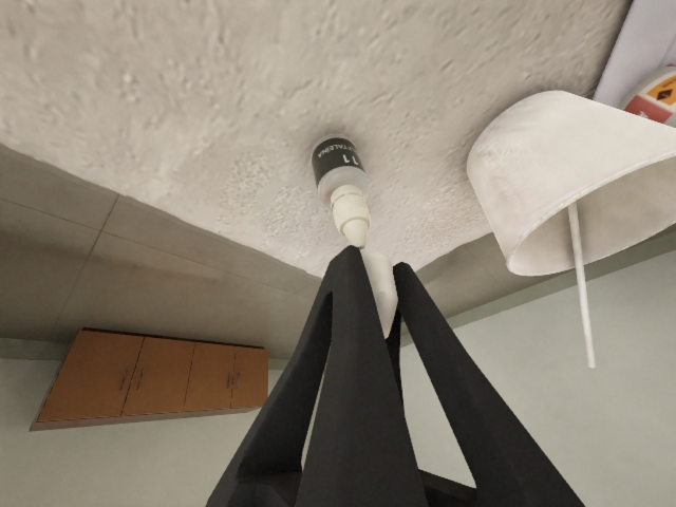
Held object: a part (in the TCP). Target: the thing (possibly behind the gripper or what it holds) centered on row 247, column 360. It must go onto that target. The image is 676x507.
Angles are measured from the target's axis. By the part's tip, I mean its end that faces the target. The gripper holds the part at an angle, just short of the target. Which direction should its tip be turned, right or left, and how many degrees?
Left, 6.3 degrees
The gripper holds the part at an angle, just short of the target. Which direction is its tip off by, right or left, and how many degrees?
Right, 6.3 degrees
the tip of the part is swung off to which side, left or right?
right
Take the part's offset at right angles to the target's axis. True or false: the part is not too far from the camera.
False
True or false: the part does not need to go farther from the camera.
True
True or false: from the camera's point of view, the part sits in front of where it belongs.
False
